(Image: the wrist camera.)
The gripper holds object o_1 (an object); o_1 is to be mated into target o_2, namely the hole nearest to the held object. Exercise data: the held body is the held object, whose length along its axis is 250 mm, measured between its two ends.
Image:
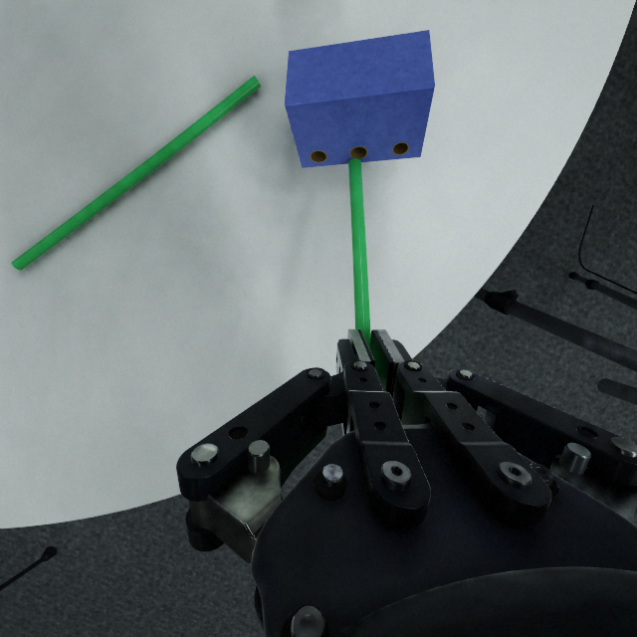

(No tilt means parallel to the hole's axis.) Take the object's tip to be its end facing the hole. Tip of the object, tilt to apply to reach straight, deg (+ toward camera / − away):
2°

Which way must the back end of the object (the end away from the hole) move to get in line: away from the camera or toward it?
Away from the camera

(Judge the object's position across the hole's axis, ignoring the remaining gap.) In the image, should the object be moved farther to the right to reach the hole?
Yes

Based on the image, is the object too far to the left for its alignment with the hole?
Yes

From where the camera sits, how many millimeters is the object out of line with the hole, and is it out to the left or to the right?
2.7 mm, to the left

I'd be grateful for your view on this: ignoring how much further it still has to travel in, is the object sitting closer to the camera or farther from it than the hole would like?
farther

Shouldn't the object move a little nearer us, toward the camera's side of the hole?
Yes
